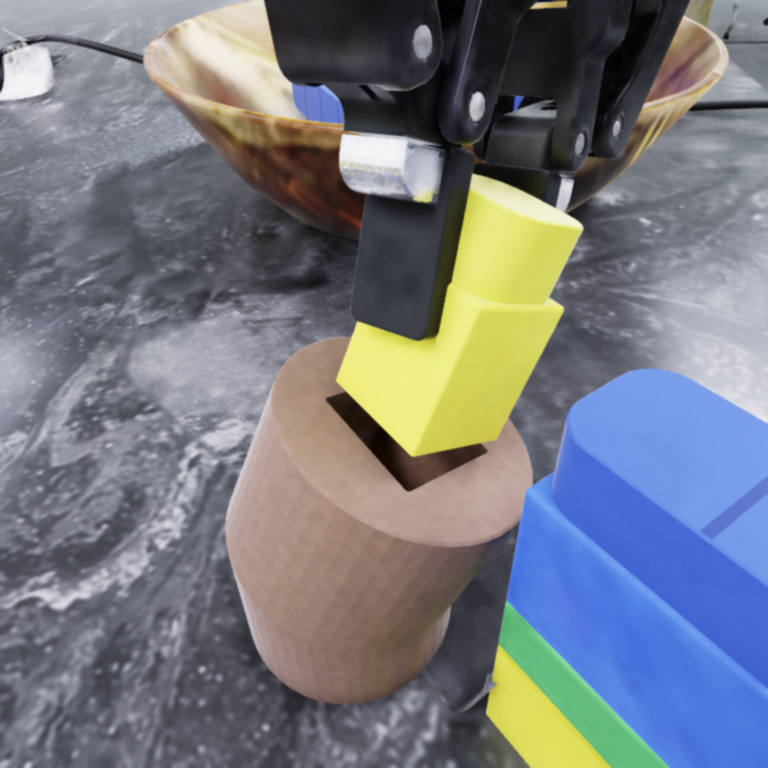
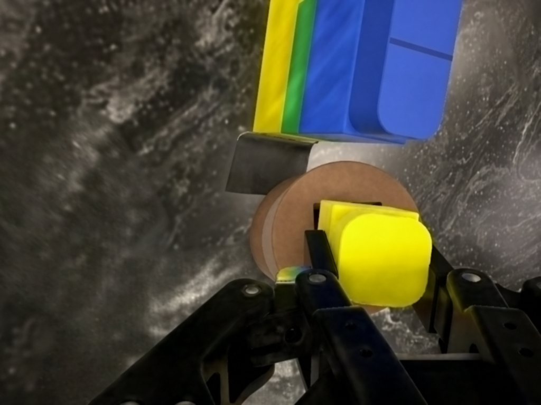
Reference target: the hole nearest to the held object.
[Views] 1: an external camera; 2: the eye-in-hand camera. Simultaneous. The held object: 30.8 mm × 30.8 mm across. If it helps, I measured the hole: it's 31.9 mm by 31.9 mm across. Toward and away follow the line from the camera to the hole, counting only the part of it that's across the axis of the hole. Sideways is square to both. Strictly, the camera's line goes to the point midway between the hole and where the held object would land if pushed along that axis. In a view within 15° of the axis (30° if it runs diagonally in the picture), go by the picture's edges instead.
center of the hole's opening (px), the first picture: (408, 425)
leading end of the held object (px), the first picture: (416, 410)
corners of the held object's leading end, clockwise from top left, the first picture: (334, 380), (420, 373), (497, 440), (411, 458)
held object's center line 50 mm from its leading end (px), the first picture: (500, 221)
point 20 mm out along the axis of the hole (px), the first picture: (441, 367)
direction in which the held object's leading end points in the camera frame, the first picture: [-0.34, 0.83, 0.44]
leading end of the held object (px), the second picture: (351, 238)
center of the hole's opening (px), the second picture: (349, 237)
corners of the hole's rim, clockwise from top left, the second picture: (313, 203), (381, 201), (385, 272), (315, 274)
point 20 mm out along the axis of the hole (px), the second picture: (363, 236)
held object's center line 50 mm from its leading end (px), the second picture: (380, 257)
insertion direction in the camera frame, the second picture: [-0.10, 0.10, 0.99]
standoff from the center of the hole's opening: 5.1 mm
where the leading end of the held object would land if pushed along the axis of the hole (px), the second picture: (348, 238)
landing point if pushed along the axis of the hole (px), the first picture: (408, 424)
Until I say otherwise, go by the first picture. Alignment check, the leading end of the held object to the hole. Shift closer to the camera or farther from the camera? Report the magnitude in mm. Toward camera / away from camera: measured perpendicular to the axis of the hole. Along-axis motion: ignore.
closer, 0.4 mm
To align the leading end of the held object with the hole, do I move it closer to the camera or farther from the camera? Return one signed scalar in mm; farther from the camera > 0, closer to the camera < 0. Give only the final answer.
-0.4
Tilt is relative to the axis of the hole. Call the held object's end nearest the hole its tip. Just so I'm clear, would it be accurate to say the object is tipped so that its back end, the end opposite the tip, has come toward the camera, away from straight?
No
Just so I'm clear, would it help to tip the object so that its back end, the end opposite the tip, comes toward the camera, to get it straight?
Yes
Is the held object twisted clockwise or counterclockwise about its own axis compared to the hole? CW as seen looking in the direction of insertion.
clockwise
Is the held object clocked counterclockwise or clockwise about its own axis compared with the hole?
clockwise
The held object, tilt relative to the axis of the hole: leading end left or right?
right
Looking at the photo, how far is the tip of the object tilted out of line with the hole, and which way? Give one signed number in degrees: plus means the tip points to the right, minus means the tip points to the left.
5°
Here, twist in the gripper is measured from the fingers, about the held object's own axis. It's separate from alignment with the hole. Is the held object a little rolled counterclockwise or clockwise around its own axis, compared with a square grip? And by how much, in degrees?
clockwise, 6 degrees
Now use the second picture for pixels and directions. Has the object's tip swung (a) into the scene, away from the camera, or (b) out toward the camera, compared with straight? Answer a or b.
a
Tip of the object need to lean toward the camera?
Yes
